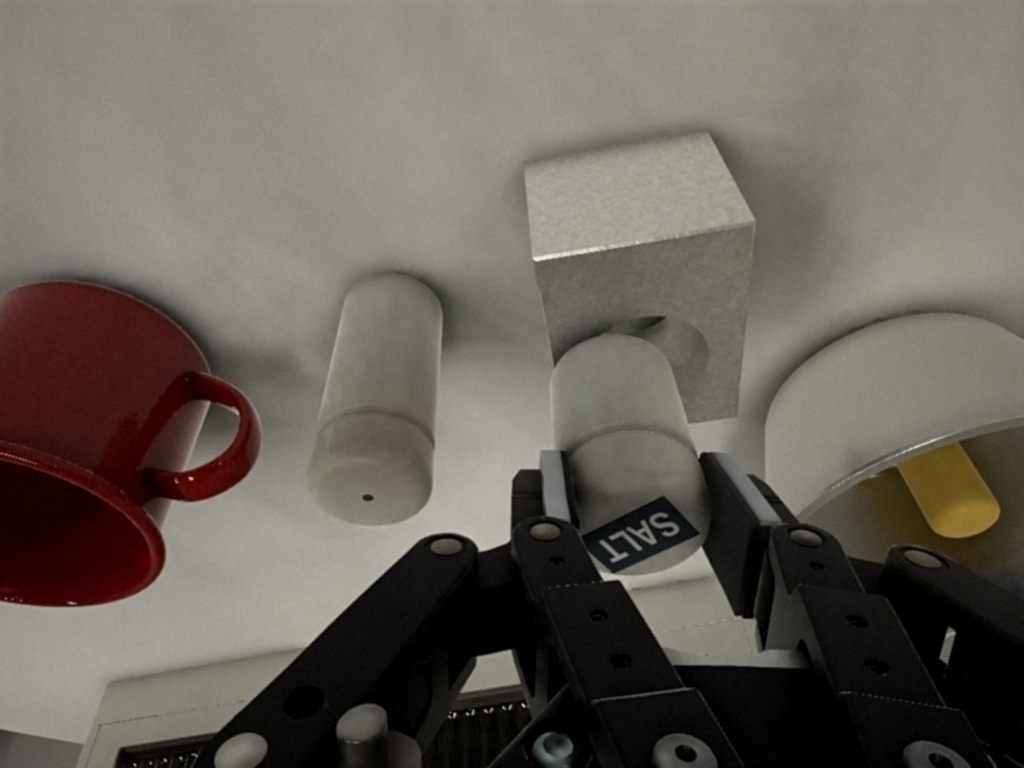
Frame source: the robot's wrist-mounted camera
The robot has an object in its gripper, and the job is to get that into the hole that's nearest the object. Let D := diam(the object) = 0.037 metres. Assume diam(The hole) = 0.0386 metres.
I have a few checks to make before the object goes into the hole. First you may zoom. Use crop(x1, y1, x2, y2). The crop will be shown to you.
crop(460, 300, 820, 660)
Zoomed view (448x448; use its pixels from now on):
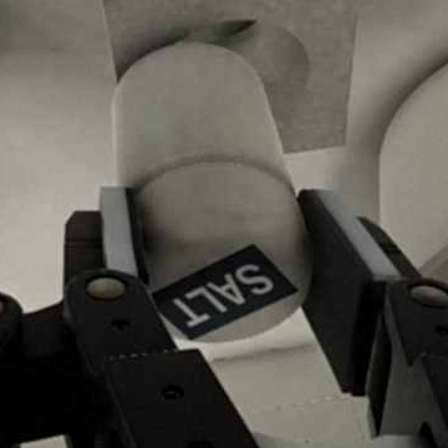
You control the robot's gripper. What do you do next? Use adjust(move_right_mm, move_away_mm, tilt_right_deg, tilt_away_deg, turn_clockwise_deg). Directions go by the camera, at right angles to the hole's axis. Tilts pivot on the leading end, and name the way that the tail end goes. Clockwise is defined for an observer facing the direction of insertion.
adjust(11.4, 0.4, 0, 8, 0)
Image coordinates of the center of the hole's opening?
(230, 80)
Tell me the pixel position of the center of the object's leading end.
(186, 101)
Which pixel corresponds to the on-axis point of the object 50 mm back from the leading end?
(212, 253)
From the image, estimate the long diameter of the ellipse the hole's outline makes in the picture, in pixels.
160 px
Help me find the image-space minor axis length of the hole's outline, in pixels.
110 px
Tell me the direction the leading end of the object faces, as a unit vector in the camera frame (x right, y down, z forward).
[0.01, -0.61, 0.79]
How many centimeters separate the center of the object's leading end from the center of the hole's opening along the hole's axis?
0.41 cm
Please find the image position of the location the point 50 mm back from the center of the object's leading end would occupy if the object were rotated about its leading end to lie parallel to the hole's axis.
(220, 274)
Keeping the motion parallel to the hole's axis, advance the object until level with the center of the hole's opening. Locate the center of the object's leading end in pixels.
(184, 89)
